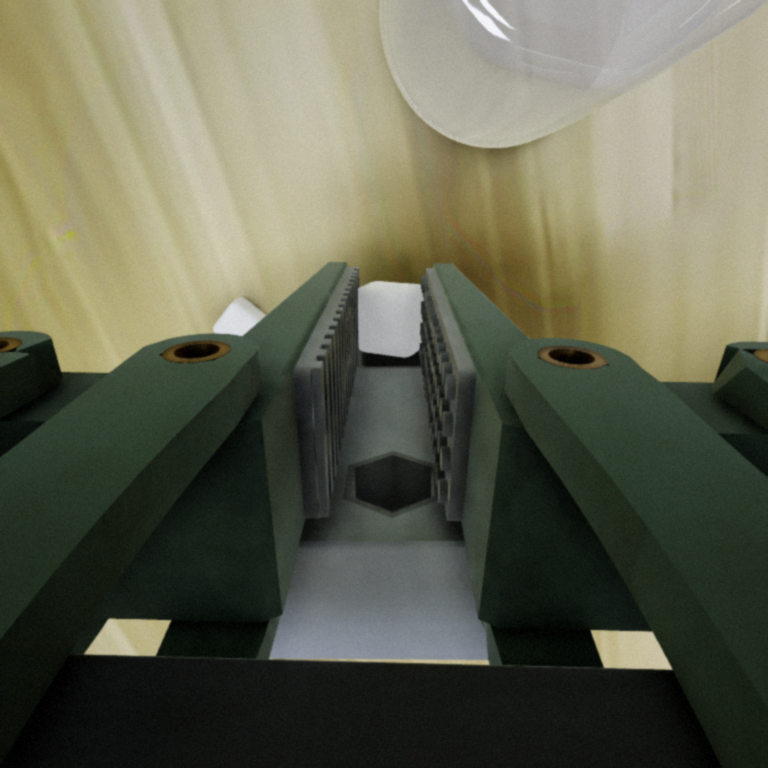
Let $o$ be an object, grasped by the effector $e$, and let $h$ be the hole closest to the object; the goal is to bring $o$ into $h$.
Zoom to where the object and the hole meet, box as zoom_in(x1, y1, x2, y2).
zoom_in(320, 280, 460, 420)
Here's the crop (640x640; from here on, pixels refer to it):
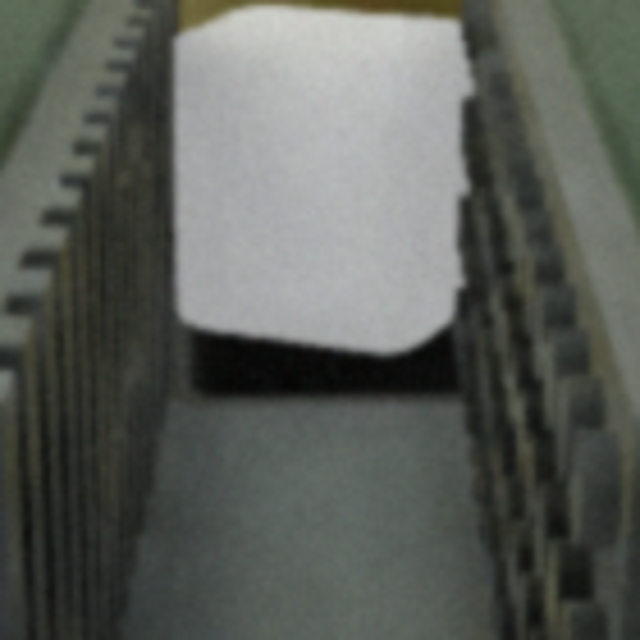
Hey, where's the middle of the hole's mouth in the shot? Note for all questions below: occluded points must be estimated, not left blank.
(340, 344)
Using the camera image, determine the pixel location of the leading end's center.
(328, 315)
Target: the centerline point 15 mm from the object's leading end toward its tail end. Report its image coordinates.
(319, 50)
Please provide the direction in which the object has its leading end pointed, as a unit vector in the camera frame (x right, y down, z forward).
[0.04, 0.91, 0.42]
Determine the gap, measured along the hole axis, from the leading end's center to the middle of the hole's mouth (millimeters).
3 mm
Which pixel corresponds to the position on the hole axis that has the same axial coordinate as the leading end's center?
(339, 295)
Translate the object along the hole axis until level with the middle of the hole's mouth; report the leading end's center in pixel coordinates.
(329, 366)
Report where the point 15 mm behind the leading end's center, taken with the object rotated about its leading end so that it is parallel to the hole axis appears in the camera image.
(323, 50)
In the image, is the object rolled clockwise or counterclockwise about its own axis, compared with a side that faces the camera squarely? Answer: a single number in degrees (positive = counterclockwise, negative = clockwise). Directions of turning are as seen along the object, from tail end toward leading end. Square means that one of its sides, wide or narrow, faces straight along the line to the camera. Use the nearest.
-24.9
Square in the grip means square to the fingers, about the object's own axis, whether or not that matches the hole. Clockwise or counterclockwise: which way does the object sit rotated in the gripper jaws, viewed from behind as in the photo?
Clockwise
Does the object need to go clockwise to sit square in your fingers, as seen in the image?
No
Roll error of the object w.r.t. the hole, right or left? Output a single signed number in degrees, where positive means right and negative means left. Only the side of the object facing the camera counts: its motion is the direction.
-23.7
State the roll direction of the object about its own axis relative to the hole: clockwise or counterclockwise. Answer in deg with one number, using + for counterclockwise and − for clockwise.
-23.7
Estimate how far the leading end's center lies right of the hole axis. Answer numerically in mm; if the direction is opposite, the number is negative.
-1
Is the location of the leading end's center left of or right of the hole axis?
Left
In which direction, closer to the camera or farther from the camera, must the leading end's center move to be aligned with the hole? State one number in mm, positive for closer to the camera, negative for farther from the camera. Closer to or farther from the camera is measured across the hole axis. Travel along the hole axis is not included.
-3
